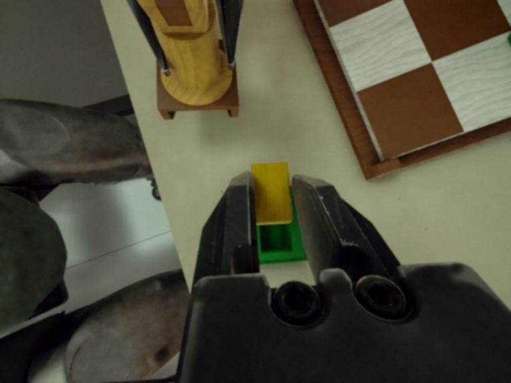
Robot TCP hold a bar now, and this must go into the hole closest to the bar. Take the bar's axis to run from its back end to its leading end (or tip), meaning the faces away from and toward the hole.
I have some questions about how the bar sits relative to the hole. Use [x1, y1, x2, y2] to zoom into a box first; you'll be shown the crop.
[160, 100, 350, 290]
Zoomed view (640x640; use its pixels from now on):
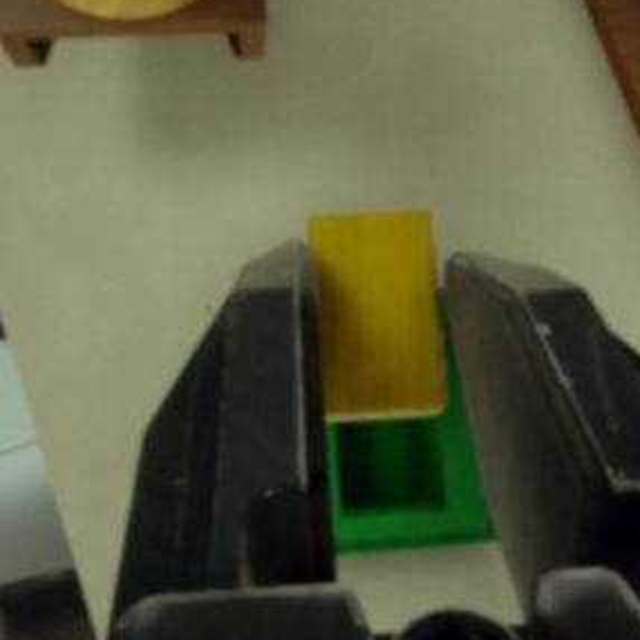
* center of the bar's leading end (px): x=371, y=326
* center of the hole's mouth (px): x=387, y=429
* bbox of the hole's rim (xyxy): [327, 342, 447, 519]
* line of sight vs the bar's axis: 9.0°
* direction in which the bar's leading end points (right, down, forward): [0.01, 0.17, 0.99]
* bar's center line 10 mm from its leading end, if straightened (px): x=381, y=316
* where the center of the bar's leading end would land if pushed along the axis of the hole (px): x=354, y=343

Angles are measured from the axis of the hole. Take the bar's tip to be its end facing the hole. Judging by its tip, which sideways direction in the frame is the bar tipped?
Right

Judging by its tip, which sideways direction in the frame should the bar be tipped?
Left

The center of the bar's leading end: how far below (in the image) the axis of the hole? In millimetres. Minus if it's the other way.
-14.1

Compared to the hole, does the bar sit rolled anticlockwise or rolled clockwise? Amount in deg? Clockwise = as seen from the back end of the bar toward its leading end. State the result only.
clockwise, 1.0°

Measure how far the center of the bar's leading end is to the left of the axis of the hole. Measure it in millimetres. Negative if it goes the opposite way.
5.3

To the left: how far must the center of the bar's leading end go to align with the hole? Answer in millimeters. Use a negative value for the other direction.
-5.3
